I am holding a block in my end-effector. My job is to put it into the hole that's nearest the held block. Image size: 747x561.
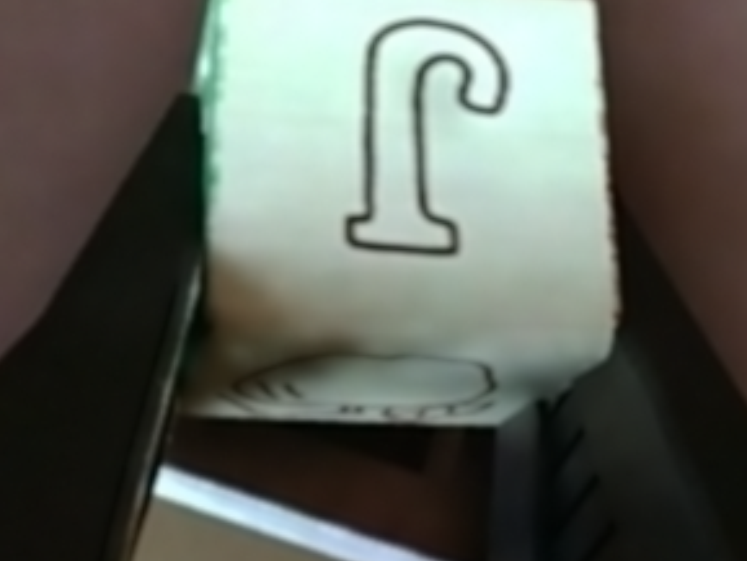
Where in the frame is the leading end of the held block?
(345, 257)
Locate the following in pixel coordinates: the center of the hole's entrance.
(338, 267)
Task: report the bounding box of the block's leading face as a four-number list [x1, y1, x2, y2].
[169, 96, 512, 428]
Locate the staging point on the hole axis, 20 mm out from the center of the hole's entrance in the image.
(368, 216)
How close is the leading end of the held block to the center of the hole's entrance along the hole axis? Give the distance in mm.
Unclear when looking along the axis: probably 0 to 11 mm. A look from the side would settle it.
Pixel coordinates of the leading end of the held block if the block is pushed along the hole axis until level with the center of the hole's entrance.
(340, 266)
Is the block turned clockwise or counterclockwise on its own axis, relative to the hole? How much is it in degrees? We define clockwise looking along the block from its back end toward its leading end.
Counterclockwise, 17.0°
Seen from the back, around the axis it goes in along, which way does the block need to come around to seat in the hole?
Clockwise
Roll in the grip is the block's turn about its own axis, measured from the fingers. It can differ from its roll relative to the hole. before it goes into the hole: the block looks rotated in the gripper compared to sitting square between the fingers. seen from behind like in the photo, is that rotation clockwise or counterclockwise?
counterclockwise
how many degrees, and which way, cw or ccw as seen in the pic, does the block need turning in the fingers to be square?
7.4° cw
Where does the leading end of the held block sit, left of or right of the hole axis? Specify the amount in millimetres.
Right, 0.1 mm
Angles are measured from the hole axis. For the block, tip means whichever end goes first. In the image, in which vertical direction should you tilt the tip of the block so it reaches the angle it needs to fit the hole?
Up
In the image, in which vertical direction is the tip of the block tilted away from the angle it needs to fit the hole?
Down
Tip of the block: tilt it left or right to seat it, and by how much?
Right by 3.0°
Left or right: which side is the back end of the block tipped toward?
Right
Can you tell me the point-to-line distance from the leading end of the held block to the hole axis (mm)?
0.2 mm
